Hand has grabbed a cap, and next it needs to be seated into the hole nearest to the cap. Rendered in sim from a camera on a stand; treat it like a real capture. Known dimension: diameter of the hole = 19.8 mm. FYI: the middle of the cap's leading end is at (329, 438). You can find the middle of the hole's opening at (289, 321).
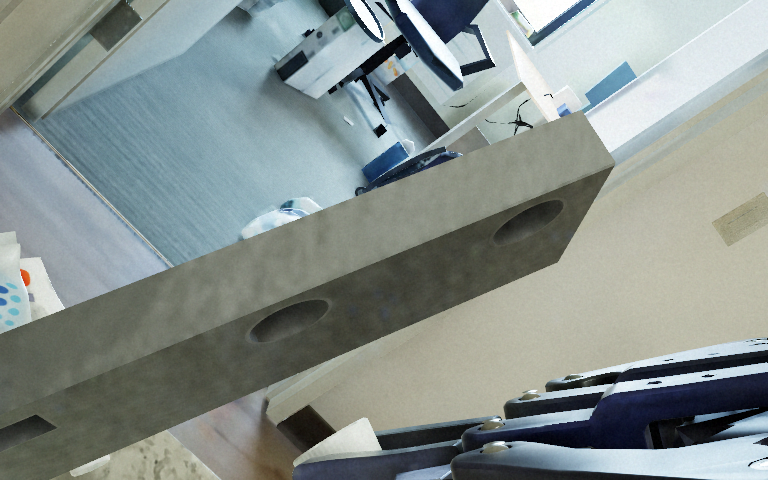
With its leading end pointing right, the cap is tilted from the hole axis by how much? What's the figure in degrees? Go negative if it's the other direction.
-7

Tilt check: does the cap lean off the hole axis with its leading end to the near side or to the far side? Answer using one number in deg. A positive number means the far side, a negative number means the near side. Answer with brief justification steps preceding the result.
If it were straight, the cap would be seen about 79° from end-on
It's seen about 87° from end-on
Its tail end leans 87 - 79 = 8° to the far side, so its leading end points to the near side
So: -8

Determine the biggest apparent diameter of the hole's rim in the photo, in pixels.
86

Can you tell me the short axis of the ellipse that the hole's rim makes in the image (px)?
27

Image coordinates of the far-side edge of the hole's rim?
(294, 333)

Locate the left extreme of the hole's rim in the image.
(249, 338)

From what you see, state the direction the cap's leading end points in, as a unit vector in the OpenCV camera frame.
[-0.52, -0.83, 0.22]

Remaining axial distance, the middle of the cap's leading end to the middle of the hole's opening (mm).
28.5 mm

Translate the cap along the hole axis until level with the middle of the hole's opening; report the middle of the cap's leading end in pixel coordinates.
(282, 327)
